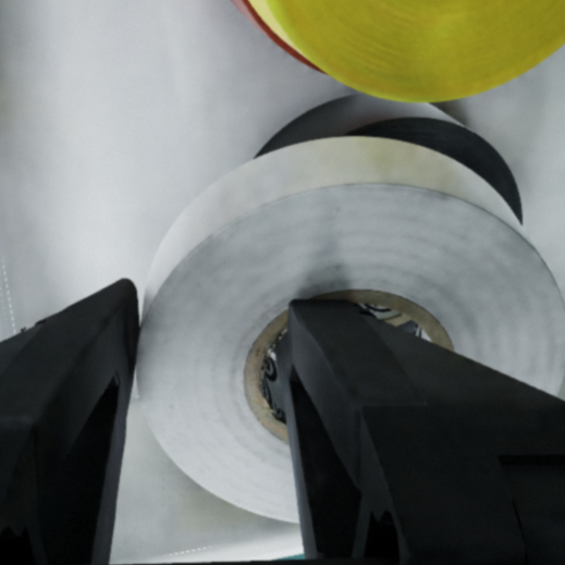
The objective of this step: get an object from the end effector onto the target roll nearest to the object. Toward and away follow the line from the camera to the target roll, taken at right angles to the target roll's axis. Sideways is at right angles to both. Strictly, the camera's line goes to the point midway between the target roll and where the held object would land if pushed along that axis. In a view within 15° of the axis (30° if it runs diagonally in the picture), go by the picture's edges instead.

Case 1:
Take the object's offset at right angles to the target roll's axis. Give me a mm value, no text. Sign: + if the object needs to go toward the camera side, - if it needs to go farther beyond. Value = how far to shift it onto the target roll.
-15

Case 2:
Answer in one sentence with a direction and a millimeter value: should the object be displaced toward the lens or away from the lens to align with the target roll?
It should be displaced 15 mm away from the lens.

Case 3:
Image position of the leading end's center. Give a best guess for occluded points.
(337,318)

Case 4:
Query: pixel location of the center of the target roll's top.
(387,262)

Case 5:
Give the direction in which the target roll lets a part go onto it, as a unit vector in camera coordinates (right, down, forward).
[-0.22, -0.49, 0.84]

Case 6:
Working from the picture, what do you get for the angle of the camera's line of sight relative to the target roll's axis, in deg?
37

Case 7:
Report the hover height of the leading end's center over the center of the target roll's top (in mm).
24

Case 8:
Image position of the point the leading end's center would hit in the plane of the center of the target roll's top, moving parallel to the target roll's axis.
(298,262)

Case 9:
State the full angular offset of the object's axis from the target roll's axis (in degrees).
14
